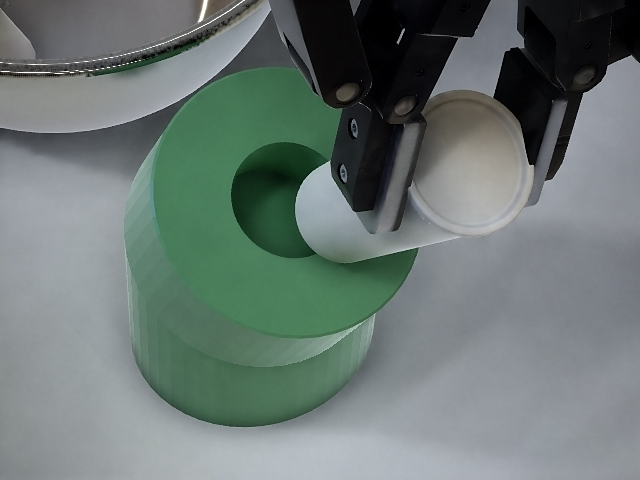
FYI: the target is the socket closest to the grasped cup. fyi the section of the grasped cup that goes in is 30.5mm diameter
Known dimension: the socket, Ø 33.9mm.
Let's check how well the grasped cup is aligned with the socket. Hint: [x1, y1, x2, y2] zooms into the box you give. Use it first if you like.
[120, 30, 450, 360]
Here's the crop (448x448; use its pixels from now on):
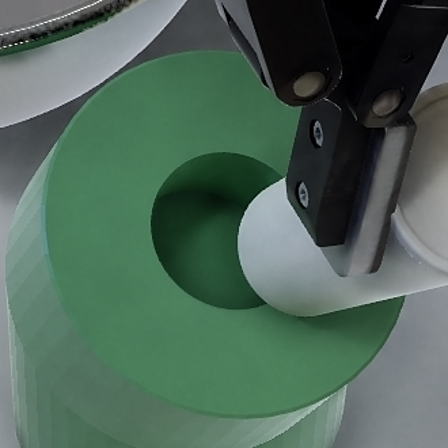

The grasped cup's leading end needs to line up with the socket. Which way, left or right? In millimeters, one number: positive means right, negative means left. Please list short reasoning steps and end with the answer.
Leading end at (300, 248), socket at (230, 230)
Gap along the axis ≈ 3.4 mm
Pushed straight in, it lands at (295, 253)
Its miss has a component of 65.3 px right
Scale that way ≈ 4.67 px/mm
Offset = 65.3 / 4.67 = 14.0 mm
=> -14.0

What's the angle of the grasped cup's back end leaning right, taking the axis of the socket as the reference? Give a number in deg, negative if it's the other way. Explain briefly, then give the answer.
Leading end at (300, 248)
50 mm back along its center line: (406, 205)
If it were straight, that would be at (379, 172)
The difference has a component of 27.9 px right
At about 5.03 px/mm, that's 27.9 / 5.03 = 5.5 mm
Its back end leans asin(5.5 / 50) = 6° that way, so its leading end points left
=> 6

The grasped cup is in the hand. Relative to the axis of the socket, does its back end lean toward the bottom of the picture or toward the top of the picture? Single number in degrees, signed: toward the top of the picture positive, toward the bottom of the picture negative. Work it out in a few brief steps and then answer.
Leading end at (300, 248)
50 mm back along its center line: (406, 205)
If it were straight, that would be at (379, 172)
The difference has a component of 29.8 px toward the bottom of the picture
At about 5.02 px/mm, that's 29.8 / 5.02 = 5.9 mm
Its back end leans asin(5.9 / 50) = 7° that way, so its leading end points toward the top of the picture
=> -7

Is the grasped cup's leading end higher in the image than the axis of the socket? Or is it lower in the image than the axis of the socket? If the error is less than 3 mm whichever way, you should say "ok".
lower

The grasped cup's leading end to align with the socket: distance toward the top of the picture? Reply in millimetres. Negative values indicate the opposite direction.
3.6

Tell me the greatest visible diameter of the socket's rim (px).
165 px

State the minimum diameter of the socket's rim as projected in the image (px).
150 px

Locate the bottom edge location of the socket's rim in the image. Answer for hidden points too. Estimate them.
(230, 309)

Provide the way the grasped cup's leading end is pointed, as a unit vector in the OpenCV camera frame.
[-0.39, 0.15, 0.91]

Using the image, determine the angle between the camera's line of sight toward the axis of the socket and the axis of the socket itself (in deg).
24°
